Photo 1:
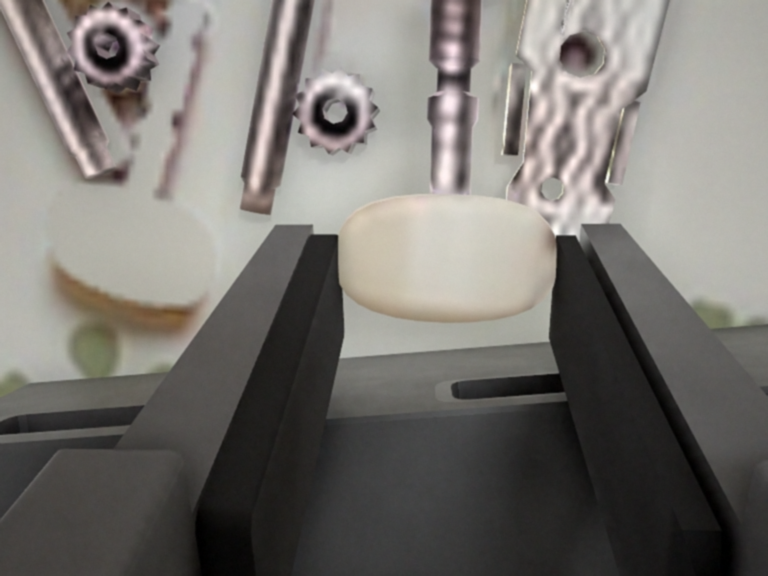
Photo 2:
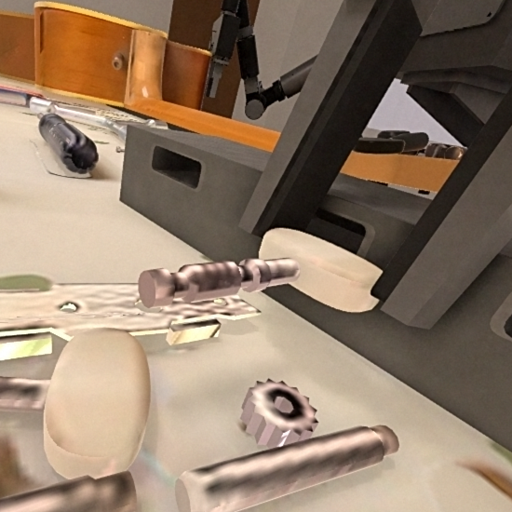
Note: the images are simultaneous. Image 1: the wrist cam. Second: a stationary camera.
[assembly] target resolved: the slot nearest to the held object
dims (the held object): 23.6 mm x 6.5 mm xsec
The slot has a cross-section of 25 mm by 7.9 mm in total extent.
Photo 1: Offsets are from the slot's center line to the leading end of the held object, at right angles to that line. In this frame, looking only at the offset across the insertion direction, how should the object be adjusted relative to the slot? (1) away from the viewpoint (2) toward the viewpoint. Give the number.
2
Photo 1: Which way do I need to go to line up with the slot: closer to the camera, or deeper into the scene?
Closer to the camera.
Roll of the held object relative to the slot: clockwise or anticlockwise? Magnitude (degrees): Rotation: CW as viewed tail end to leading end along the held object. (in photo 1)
1° anticlockwise
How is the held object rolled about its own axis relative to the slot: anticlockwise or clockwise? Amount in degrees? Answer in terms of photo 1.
1° anticlockwise
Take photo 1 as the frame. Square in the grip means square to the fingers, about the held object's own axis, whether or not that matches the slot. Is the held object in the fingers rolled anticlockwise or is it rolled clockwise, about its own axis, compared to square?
Anticlockwise
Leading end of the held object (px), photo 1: (443, 320)
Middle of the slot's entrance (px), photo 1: (570, 381)
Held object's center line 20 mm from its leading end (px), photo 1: (449, 132)
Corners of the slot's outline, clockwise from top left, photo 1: (450, 381), (678, 363), (705, 381), (452, 400)
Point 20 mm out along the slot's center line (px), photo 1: (558, 190)
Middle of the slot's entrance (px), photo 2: (308, 223)
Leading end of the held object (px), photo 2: (338, 262)
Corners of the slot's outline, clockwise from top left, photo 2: (271, 189), (369, 227), (352, 263), (261, 220)
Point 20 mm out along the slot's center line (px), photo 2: (251, 229)
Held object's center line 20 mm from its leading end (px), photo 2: (265, 272)
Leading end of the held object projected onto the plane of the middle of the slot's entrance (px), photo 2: (355, 258)
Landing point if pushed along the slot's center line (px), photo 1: (449, 384)
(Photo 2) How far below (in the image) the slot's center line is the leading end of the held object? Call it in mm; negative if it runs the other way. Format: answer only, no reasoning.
9
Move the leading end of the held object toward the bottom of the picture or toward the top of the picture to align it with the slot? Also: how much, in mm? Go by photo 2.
9 mm up
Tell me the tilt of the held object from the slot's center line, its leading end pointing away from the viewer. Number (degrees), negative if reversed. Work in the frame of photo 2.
-5
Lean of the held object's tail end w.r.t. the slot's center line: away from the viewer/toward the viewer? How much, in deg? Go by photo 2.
5° away
